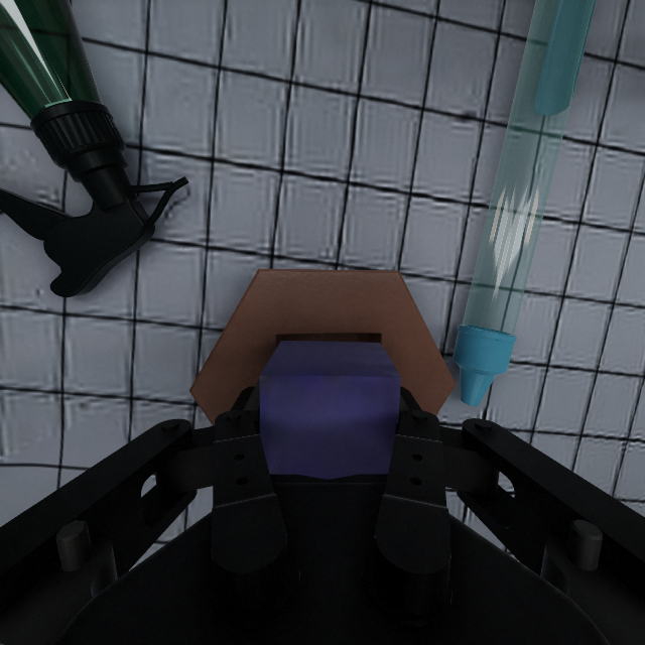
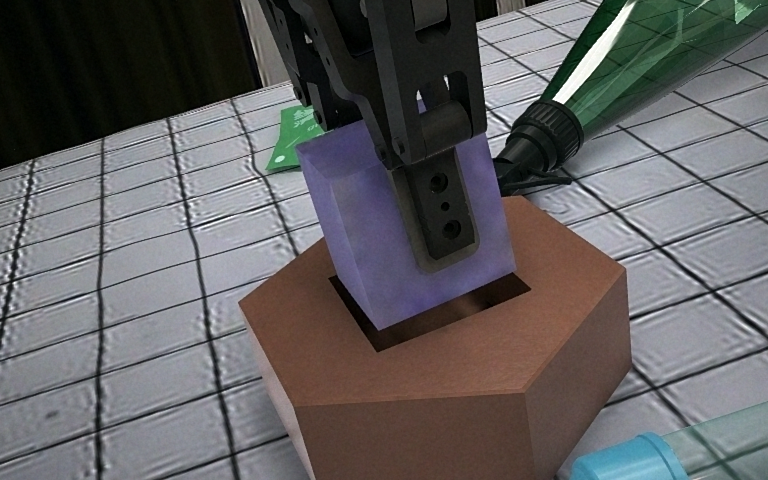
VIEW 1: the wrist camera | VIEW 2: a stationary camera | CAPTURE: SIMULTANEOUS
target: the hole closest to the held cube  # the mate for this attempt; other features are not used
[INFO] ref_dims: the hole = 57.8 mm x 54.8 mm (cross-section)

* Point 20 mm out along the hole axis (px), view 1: (334, 402)
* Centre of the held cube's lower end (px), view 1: (329, 390)
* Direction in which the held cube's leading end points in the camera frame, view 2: [0.26, 0.87, 0.41]

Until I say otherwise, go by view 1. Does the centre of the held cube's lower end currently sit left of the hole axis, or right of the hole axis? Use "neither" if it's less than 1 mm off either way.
neither
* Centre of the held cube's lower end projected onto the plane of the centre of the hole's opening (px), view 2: (423, 284)
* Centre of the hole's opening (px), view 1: (328, 387)
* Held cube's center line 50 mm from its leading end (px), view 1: (332, 444)
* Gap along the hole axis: 0.4 cm

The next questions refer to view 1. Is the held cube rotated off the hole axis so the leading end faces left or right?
Right

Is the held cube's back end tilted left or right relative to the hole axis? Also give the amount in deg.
Left, 7 degrees

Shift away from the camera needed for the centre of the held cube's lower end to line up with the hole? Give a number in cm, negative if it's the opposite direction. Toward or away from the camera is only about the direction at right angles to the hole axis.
0.0
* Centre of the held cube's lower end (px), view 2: (421, 274)
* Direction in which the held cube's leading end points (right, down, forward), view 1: [0.00, -0.19, 0.98]

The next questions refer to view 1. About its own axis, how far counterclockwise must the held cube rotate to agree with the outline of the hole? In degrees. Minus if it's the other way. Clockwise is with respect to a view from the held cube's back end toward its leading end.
0
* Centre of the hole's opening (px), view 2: (423, 284)
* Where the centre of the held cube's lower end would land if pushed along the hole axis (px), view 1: (328, 387)
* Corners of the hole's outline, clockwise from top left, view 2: (323, 279), (460, 227), (533, 289), (378, 353)
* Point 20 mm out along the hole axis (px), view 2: (413, 236)
